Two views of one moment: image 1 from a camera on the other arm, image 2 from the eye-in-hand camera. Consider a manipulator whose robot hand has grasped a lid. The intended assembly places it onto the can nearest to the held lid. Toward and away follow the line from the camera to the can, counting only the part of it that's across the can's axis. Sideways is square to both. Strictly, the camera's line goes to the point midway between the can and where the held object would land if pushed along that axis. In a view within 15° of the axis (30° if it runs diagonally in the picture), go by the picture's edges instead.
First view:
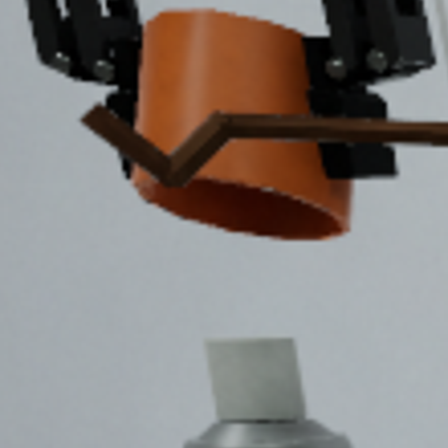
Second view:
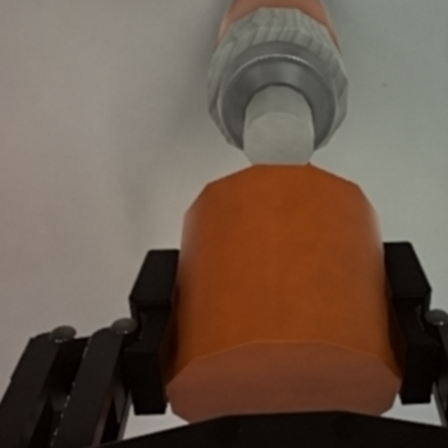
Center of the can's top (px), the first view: (249, 337)
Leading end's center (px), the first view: (245, 209)
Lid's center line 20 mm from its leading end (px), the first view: (251, 130)
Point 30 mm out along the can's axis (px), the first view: (226, 209)
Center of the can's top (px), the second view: (278, 145)
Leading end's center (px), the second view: (282, 229)
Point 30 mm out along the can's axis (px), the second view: (279, 203)
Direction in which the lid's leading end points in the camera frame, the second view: [-0.05, -0.76, 0.64]
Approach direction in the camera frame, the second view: [-0.07, -0.51, 0.86]
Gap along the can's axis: 30.2 mm
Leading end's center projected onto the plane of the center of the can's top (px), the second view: (280, 168)
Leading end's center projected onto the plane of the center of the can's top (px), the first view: (267, 336)
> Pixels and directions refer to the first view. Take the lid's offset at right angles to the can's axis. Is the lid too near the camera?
No
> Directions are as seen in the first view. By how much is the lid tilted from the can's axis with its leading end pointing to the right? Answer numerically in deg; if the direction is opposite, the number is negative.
-11
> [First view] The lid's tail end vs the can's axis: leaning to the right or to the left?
Right
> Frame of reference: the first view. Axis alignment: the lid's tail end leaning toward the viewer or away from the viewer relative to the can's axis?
Away
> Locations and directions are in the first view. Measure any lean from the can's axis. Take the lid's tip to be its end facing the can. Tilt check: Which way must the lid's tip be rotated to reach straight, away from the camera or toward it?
The tip must be rotated 15° away from the camera.
